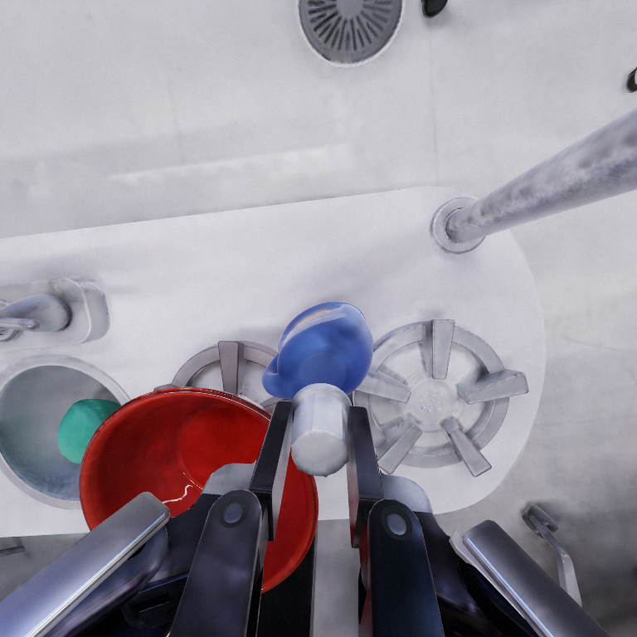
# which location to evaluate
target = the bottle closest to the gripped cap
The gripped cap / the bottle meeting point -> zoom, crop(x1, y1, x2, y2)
crop(240, 330, 400, 490)
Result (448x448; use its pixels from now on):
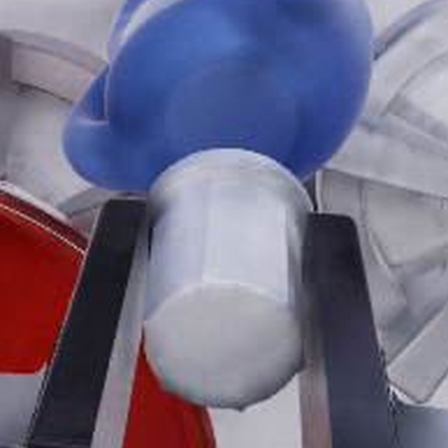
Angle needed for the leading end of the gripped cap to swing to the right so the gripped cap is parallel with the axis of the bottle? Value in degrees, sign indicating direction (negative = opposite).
1
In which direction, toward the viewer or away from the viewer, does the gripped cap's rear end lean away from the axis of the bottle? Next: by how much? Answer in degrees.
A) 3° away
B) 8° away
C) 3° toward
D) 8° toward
B
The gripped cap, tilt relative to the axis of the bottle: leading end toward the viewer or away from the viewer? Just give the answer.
toward
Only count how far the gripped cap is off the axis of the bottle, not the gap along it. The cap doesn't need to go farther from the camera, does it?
No, it doesn't.
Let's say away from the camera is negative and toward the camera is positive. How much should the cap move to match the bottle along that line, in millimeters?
+8.7 mm
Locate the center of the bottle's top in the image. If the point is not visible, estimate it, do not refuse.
(229, 124)
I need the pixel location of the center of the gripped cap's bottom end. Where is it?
(227, 223)
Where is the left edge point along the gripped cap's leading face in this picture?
(141, 217)
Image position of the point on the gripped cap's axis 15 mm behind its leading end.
(225, 295)
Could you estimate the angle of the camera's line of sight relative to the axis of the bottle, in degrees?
21
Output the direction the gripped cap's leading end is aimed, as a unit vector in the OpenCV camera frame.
[0.03, -0.28, 0.96]
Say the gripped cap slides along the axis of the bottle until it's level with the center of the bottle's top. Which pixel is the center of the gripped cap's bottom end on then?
(231, 172)
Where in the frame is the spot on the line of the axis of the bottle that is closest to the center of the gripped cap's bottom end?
(225, 168)
